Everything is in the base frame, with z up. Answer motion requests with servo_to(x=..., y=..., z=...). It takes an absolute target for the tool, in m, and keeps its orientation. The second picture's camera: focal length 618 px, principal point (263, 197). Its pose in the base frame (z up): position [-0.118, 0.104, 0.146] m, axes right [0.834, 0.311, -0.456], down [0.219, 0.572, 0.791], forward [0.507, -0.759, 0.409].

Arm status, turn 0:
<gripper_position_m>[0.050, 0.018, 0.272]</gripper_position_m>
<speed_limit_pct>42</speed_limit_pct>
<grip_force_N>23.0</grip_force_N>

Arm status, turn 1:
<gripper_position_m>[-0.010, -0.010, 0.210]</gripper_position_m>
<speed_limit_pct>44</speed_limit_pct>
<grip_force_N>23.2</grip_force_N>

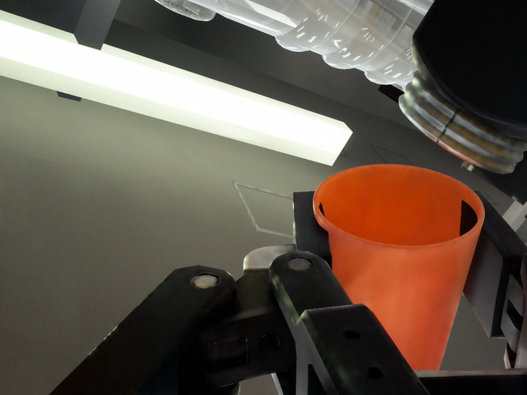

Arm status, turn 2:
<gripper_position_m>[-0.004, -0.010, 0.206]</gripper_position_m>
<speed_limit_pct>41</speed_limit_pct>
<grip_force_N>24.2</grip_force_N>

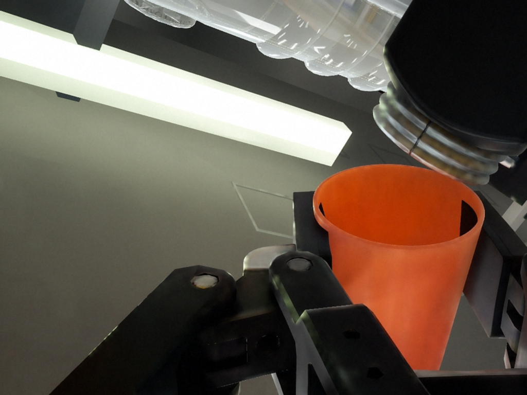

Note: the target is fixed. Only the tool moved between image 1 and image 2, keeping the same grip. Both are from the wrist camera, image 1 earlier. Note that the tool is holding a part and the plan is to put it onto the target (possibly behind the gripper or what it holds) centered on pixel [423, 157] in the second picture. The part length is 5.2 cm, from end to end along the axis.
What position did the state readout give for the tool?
[-0.004, -0.010, 0.206]
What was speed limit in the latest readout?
41%
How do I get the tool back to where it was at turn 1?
servo_to(x=-0.010, y=-0.010, z=0.210)
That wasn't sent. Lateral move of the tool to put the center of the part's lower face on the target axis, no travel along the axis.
servo_to(x=-0.005, y=-0.010, z=0.206)
